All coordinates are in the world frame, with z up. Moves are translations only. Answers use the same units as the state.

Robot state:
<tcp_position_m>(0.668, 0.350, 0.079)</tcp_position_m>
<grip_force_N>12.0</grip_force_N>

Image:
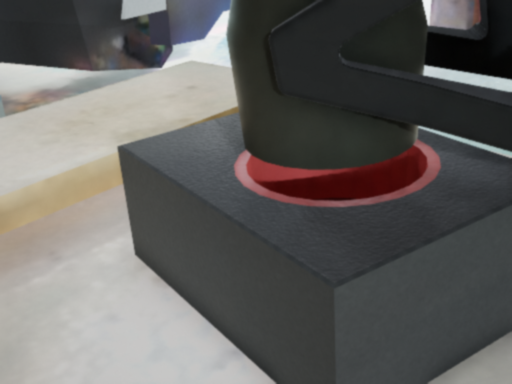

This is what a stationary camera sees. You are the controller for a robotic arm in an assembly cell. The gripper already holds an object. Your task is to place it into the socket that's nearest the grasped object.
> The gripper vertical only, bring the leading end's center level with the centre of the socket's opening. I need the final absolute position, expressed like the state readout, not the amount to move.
(0.668, 0.350, 0.070)

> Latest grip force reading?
12.0 N
